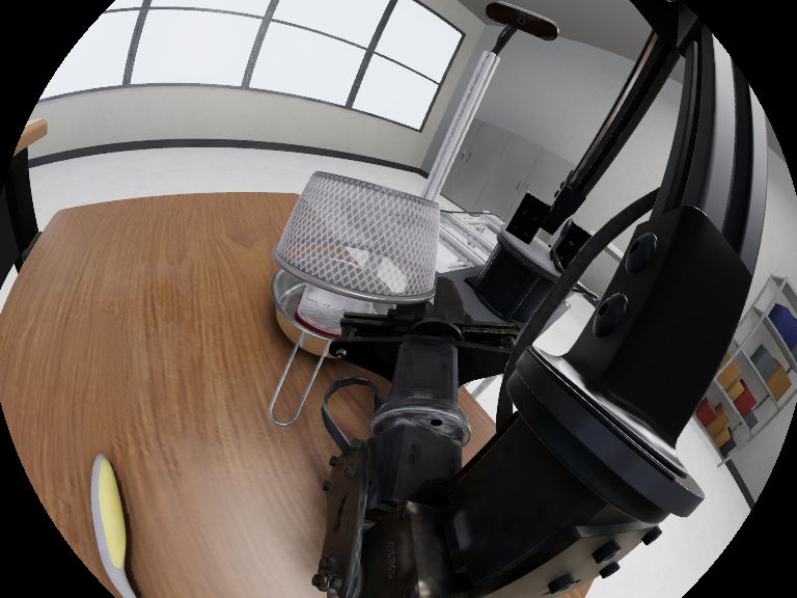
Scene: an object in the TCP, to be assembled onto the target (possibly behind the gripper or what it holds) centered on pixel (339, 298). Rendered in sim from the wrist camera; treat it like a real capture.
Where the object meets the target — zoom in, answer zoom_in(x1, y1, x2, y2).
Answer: zoom_in(240, 150, 460, 370)
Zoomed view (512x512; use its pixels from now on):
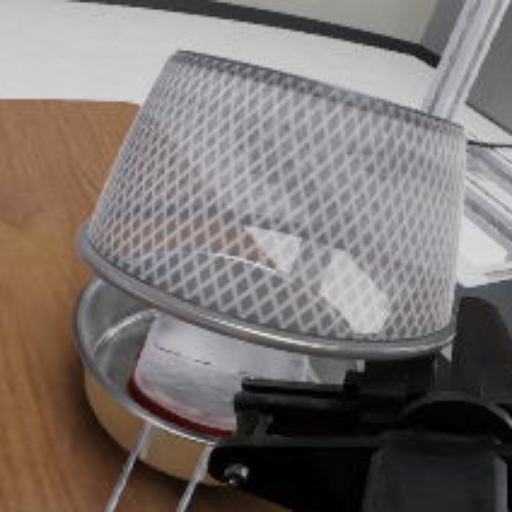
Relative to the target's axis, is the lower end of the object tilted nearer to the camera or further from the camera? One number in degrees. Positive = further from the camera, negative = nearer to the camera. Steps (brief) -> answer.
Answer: If it were straight, the object would be seen about 59° from end-on
It's seen about 74° from end-on
Its tail end leans 74 - 59 = 15° further from the camera, so its lower end points nearer to the camera
Final answer: -15
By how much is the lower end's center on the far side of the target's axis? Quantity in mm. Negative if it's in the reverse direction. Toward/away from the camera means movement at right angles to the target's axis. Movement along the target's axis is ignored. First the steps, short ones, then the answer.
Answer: Lower end at (269, 275), target at (231, 346)
Gap along the axis ≈ 32.2 mm
Pushed straight on, it lands at (242, 358)
Its miss has a component of 8.2 px nearer to the camera
Scale that way ≈ 1.97 px/mm
Offset = 8.2 / 1.97 = 4.2 mm
Final answer: -4.2
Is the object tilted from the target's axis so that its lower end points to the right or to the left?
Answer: Right
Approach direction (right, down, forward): [-0.36, 0.75, 0.56]
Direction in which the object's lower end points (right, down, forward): [-0.28, 0.90, 0.34]
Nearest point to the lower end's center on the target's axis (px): (258, 263)
